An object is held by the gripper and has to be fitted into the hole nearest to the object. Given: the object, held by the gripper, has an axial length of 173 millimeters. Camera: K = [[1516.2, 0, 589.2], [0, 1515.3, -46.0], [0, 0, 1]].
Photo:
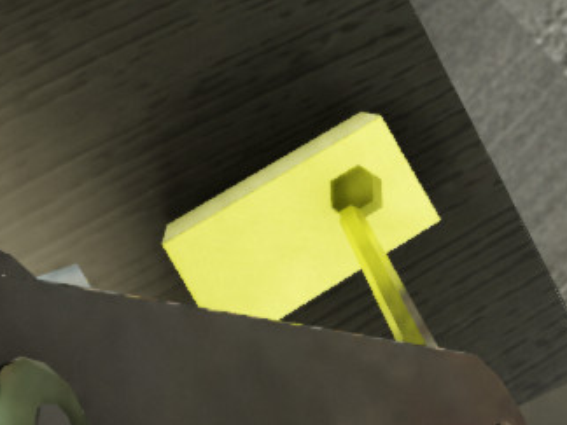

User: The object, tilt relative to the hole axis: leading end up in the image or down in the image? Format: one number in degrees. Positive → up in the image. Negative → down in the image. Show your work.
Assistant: Leading end at [350, 216]
50 mm back along its center line: [399, 277]
If it were straight, that would be at [379, 243]
The difference has a component of 35.9 px down in the image
At about 6.46 px/mm, that's 35.9 / 6.46 = 5.6 mm
Its back end leans asin(5.6 / 50) = 6° that way, so its leading end points up in the image
=> 6

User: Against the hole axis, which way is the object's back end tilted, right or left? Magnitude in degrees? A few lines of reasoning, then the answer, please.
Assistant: Leading end at [350, 216]
50 mm back along its center line: [399, 277]
If it were straight, that would be at [379, 243]
The difference has a component of 20.9 px right
At about 6.39 px/mm, that's 20.9 / 6.39 = 3.3 mm
Its back end leans asin(3.3 / 50) = 4° that way, so its leading end points left
=> 4 degrees right

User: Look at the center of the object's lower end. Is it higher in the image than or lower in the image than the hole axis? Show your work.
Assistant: Leading end at [350, 216], hole at [356, 194]
Gap along the axis ≈ 0.8 mm
Pushed straight in, it lands at [349, 215]
Its miss has a component of 21.6 px down in the image
Scale that way ≈ 5.34 px/mm
Offset = 21.6 / 5.34 = 4.0 mm
=> lower

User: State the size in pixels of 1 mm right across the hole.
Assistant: 5.3

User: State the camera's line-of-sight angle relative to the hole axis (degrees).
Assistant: 7

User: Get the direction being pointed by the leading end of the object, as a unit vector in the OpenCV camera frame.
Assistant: [-0.31, -0.03, 0.95]

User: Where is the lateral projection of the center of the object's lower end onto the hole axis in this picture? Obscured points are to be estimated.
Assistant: [356, 194]
